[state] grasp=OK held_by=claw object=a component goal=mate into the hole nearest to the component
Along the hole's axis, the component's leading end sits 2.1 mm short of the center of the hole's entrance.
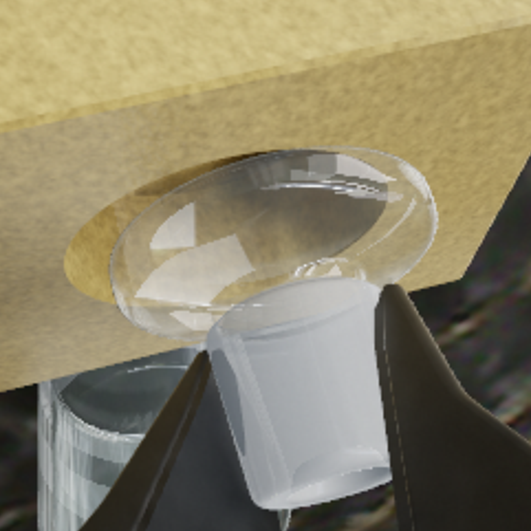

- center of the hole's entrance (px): (230, 238)
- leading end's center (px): (269, 230)
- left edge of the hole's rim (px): (71, 283)
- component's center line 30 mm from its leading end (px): (340, 480)
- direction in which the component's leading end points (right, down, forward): [-0.26, -0.89, 0.36]
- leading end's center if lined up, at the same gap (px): (235, 254)
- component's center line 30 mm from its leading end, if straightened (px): (341, 480)
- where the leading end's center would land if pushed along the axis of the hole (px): (264, 214)
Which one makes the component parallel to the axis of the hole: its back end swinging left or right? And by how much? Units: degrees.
right, 0.3 deg
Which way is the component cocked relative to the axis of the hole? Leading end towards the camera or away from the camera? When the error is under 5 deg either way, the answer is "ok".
ok
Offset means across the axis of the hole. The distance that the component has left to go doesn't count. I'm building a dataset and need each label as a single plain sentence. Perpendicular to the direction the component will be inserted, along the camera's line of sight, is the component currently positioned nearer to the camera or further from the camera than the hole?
It is positioned nearer to the camera.
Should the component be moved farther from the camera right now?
Yes
